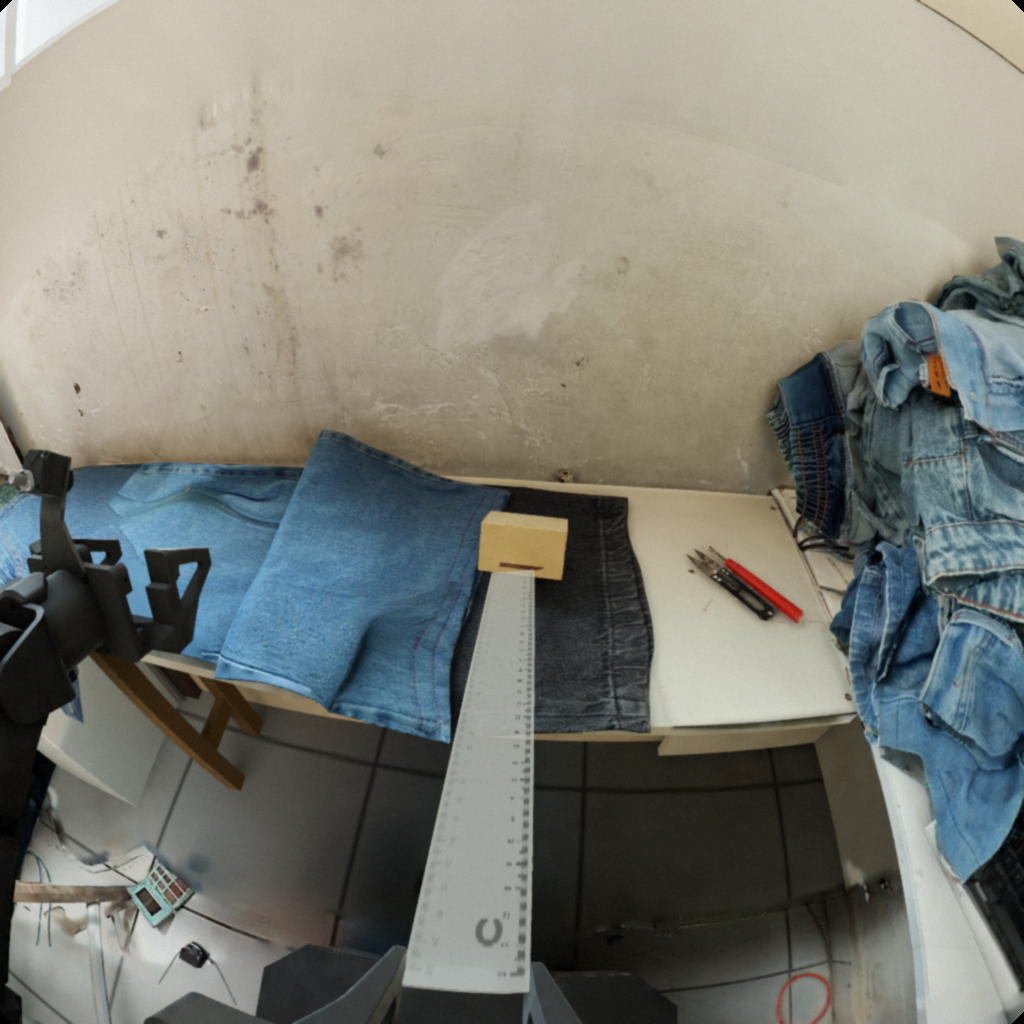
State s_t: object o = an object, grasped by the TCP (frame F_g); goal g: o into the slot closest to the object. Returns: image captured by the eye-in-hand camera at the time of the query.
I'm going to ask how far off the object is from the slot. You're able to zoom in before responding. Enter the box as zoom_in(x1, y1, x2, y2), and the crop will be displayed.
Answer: zoom_in(460, 520, 580, 640)
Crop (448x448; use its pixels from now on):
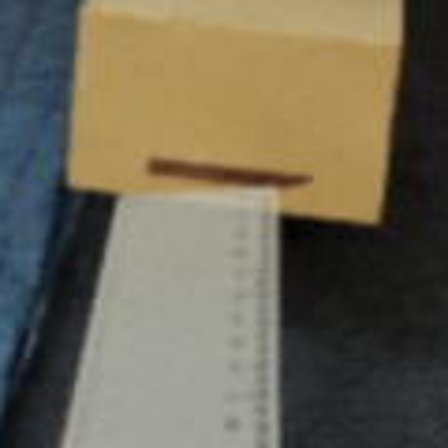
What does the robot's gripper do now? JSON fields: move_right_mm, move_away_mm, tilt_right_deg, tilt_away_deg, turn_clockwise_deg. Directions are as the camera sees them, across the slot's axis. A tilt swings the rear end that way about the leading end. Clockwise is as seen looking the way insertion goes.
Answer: {"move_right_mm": 4.7, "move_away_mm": -5.1, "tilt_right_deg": -5, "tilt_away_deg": -2, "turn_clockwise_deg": 10}
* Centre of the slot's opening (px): (229, 175)
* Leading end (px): (198, 195)
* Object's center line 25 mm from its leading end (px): (193, 240)
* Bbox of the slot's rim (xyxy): [146, 157, 312, 188]
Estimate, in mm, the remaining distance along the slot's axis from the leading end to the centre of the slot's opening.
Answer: Unclear at this size: about 0 to 18 mm. A closer look would settle it.
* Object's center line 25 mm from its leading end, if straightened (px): (184, 233)
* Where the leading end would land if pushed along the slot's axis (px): (200, 189)
